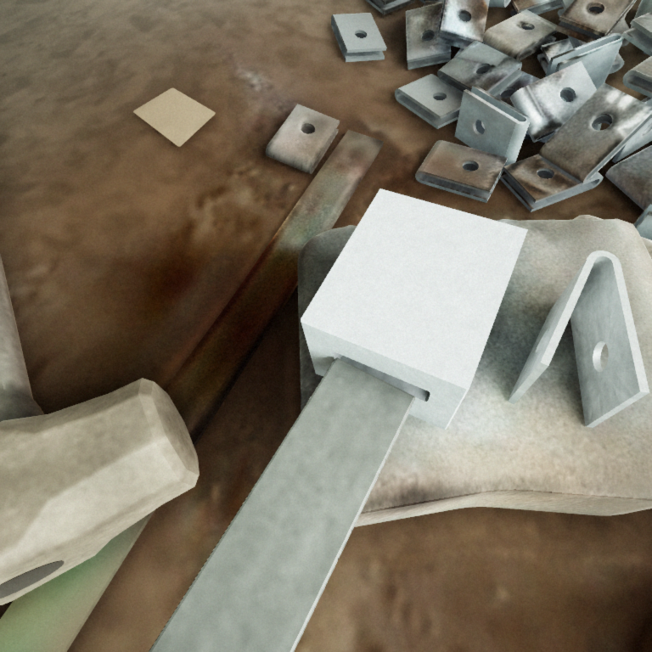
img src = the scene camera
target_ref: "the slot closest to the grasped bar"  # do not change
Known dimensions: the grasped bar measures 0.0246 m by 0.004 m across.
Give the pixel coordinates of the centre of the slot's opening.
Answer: (379, 376)
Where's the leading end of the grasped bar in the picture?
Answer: (374, 378)
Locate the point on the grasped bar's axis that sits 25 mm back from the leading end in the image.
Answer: (330, 457)
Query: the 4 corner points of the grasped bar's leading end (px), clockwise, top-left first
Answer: (336, 355), (416, 396), (413, 402), (335, 362)
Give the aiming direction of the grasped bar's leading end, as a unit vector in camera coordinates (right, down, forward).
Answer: [0.49, -0.72, 0.49]
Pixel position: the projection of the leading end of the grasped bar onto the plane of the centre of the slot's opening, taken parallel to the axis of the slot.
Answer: (375, 376)
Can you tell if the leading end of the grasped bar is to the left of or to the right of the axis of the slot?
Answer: Left
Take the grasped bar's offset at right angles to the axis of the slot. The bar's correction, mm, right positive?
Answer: 1.1 mm
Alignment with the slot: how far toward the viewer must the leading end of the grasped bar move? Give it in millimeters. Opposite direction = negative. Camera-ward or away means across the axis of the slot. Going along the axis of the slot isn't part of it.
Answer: 1.3
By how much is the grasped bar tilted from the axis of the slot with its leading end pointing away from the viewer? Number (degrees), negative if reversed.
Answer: 6.1
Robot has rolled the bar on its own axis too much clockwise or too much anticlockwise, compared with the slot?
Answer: clockwise
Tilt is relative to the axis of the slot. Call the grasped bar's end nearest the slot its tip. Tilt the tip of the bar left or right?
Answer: Left
